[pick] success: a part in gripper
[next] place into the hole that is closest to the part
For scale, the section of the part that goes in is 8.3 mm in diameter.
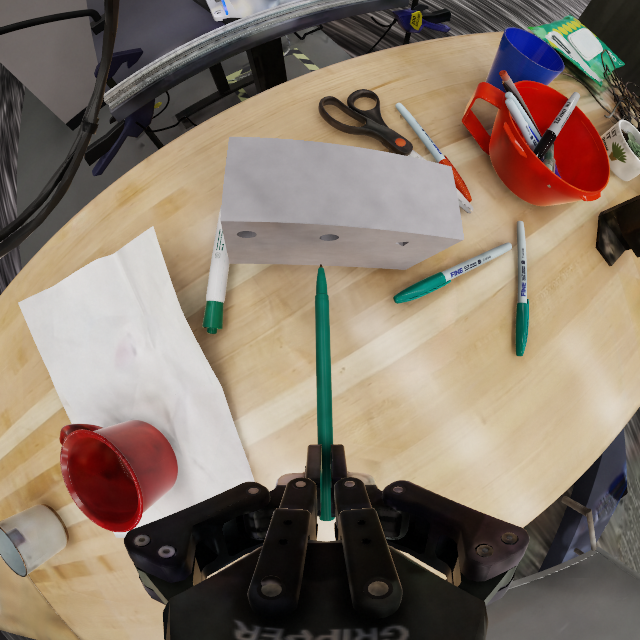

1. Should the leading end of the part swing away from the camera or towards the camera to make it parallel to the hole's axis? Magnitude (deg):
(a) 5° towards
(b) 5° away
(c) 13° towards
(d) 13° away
c
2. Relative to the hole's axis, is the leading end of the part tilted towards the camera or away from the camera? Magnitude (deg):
Away, 13°
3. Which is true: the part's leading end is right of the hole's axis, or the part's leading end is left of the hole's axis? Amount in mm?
Left, 5.6 mm
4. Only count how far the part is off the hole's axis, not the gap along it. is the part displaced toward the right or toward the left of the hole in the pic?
toward the left
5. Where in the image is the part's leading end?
(320, 264)
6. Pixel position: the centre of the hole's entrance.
(329, 237)
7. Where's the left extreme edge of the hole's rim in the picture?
(319, 237)
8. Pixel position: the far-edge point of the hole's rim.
(329, 240)
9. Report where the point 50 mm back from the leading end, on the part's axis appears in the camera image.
(323, 343)
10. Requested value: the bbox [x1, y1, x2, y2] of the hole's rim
[319, 234, 338, 240]
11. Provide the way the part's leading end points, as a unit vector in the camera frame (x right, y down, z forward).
[-0.02, -0.95, 0.32]
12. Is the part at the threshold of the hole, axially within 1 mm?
No
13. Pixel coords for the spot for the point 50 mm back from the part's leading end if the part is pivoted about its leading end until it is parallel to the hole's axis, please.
(322, 345)
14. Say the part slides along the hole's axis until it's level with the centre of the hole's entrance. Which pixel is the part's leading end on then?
(320, 237)
